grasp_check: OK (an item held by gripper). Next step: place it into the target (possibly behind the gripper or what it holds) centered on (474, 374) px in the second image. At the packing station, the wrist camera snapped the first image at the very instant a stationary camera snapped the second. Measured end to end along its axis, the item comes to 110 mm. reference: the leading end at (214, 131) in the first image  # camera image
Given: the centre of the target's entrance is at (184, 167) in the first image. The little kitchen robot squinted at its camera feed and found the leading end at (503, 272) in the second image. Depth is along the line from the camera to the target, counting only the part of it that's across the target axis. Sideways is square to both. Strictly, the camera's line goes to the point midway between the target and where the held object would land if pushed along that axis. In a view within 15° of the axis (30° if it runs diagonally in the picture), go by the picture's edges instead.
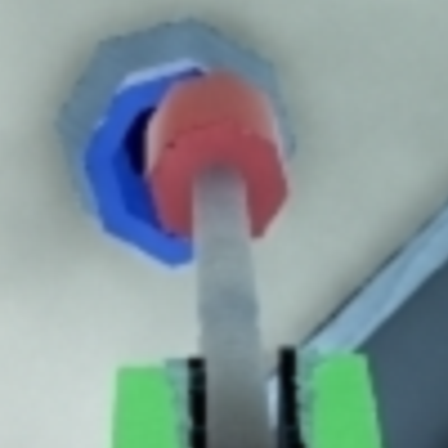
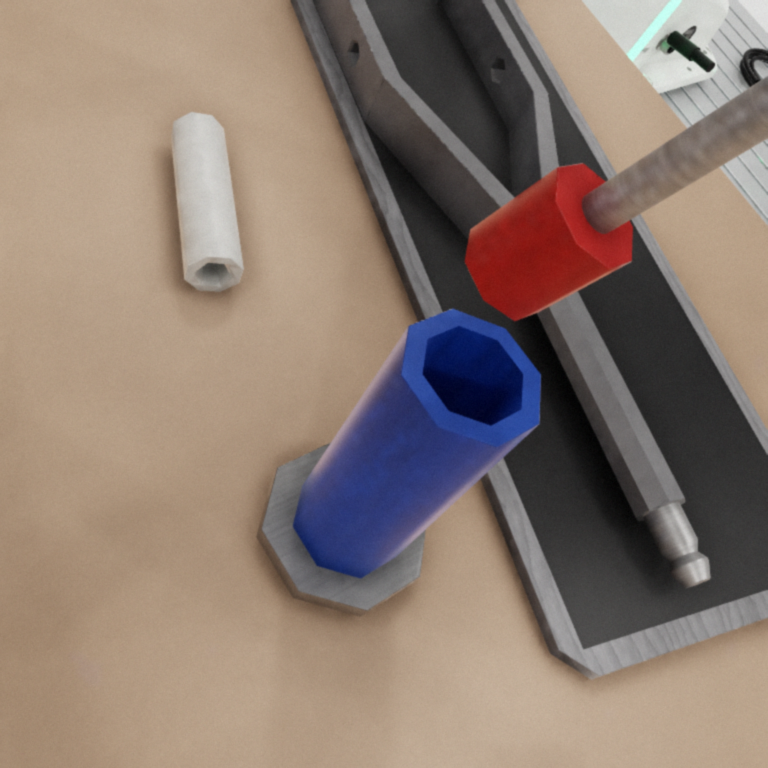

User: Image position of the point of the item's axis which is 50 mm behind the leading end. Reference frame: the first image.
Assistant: (225, 281)

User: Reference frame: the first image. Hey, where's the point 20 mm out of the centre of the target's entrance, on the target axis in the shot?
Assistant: (187, 179)

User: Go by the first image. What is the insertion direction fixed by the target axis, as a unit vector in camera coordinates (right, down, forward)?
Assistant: [-0.15, -0.04, 0.99]

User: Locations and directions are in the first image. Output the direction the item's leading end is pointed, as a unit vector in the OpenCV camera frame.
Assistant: [-0.13, -0.33, 0.93]

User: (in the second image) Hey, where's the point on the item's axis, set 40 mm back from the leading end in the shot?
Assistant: (703, 147)

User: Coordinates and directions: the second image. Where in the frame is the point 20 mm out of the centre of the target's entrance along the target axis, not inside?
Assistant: (524, 315)

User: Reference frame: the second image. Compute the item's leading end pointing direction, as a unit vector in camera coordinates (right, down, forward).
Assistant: [-0.59, 0.33, 0.74]

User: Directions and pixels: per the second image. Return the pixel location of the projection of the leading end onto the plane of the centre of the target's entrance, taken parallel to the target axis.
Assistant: (450, 342)

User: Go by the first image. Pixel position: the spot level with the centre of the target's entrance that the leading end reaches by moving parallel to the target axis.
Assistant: (209, 122)

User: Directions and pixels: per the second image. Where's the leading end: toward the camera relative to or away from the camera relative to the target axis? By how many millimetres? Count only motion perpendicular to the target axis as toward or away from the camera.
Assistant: away, 3 mm

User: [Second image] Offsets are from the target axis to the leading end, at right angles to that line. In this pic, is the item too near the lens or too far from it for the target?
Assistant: Too far

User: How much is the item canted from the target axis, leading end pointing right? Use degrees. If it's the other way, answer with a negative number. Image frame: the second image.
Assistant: -17

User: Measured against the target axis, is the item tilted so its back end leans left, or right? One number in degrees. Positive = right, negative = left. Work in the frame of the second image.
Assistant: 17

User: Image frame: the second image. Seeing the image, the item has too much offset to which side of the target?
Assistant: The left

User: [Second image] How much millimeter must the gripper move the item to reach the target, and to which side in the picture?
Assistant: 8 mm to the right

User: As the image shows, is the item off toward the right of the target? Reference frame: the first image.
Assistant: Yes

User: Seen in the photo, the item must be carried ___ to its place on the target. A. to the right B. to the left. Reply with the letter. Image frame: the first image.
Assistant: B
